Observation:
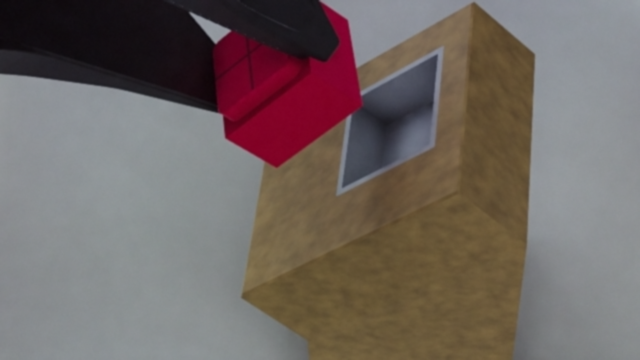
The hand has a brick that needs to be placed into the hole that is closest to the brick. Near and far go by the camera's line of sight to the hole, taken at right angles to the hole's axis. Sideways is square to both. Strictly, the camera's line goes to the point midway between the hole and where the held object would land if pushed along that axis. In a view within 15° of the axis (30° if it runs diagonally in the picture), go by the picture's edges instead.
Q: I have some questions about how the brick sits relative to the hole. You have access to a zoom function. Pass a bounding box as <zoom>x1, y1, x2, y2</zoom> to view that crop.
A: <zoom>180, 10, 490, 320</zoom>
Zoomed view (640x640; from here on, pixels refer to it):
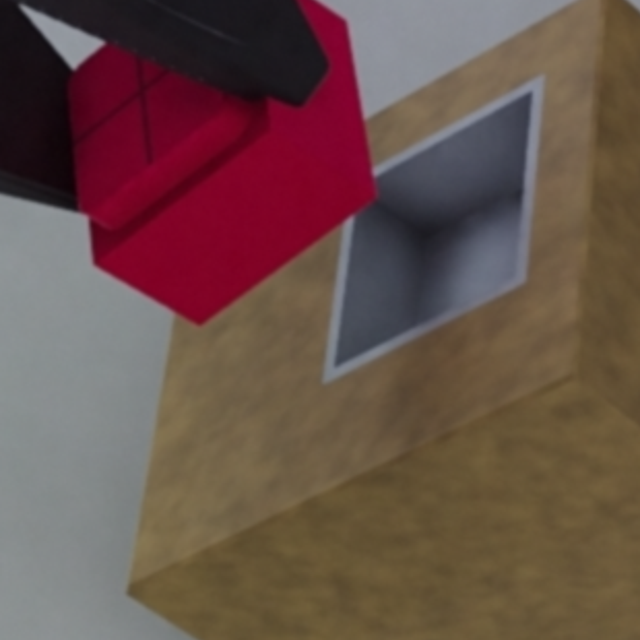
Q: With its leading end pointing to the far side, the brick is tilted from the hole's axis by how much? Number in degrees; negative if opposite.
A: 6.3
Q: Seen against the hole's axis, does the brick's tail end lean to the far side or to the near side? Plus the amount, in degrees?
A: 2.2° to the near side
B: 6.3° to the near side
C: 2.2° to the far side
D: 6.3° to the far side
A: B
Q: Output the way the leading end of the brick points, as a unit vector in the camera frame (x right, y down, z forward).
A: [0.69, 0.40, 0.60]
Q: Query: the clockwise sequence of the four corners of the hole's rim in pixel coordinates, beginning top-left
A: (358, 185), (533, 89), (515, 276), (333, 368)
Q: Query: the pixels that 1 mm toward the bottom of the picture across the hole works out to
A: 7.4
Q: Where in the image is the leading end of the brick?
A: (274, 173)
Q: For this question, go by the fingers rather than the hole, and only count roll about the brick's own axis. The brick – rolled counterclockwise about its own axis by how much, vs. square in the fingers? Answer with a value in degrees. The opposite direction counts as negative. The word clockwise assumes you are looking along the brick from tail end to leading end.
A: 9.9
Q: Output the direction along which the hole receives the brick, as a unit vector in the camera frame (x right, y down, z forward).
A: [0.70, 0.50, 0.51]
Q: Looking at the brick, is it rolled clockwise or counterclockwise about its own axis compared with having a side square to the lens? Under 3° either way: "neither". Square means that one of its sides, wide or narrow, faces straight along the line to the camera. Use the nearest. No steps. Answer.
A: clockwise
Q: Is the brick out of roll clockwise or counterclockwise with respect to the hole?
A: counterclockwise
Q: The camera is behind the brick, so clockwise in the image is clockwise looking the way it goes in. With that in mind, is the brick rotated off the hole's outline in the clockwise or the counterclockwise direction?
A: It's rotated off in the counterclockwise direction.
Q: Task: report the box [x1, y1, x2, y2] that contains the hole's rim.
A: [333, 89, 533, 368]
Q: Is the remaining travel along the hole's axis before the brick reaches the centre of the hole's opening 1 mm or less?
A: no
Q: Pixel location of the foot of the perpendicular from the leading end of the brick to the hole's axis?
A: (298, 125)
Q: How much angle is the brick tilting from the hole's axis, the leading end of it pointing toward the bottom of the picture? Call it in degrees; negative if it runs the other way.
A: -4.0
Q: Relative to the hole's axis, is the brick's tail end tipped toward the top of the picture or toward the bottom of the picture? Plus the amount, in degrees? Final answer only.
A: 4.0° down
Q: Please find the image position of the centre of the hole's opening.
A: (433, 229)
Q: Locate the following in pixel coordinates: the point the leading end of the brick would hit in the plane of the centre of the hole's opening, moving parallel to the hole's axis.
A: (410, 276)
